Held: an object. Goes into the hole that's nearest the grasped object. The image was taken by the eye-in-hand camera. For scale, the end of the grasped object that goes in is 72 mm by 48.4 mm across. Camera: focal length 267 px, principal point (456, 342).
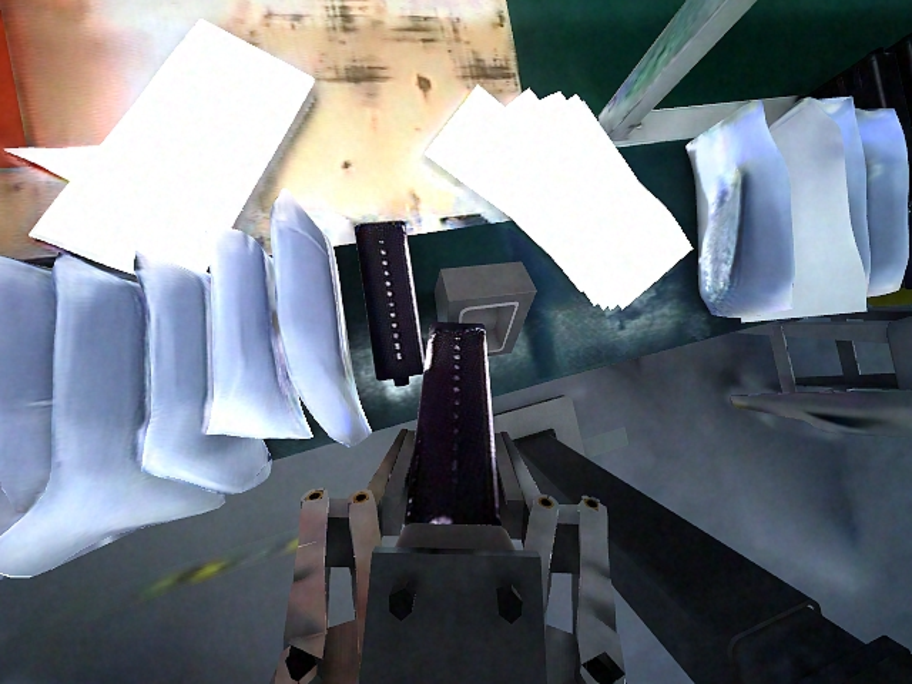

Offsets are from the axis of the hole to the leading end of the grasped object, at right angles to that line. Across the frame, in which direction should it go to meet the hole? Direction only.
right
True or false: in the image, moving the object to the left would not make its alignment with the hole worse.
False
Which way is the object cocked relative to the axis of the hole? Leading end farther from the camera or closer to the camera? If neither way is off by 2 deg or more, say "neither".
farther
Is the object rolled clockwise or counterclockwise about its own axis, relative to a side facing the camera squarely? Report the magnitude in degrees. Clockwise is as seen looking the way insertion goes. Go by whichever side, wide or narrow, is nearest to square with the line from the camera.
0 deg
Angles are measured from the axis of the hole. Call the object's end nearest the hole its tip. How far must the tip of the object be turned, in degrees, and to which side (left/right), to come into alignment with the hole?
10 degrees, left
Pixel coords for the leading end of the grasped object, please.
(456, 349)
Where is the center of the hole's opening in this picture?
(484, 332)
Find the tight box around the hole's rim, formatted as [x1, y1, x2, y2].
[458, 304, 516, 355]
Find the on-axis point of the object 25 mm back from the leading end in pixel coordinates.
(455, 369)
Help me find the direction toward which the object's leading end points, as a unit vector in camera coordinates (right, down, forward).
[0.02, -0.71, 0.71]
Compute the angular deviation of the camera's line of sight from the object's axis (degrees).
47
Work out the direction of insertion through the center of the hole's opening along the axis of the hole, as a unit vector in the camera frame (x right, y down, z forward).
[-0.20, -0.81, 0.55]
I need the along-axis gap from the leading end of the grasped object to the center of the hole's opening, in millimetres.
12.9
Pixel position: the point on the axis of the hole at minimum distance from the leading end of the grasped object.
(487, 342)
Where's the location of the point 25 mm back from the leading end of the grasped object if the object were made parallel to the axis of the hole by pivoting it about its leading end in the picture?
(461, 372)
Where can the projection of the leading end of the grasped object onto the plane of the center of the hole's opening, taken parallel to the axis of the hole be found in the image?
(453, 338)
